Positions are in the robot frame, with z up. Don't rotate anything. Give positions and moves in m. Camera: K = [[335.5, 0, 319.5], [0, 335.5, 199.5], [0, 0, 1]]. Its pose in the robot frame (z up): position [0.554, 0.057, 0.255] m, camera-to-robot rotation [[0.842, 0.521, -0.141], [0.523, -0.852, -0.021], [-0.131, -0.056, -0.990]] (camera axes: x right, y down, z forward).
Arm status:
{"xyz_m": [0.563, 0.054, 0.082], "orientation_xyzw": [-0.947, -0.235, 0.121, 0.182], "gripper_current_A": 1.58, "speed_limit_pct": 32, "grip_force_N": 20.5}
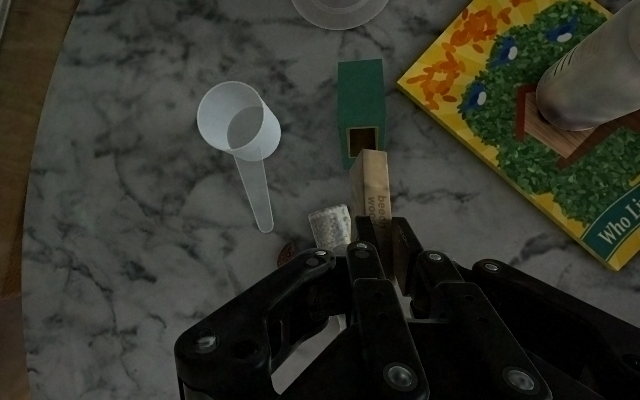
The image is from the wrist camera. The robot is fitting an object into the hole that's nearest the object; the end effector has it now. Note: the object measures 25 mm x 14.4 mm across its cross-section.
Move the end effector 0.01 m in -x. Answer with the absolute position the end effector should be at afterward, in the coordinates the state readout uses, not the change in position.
[0.553, 0.054, 0.082]
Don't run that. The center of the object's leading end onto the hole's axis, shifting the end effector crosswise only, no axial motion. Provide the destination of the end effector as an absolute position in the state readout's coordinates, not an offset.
[0.562, 0.051, 0.078]
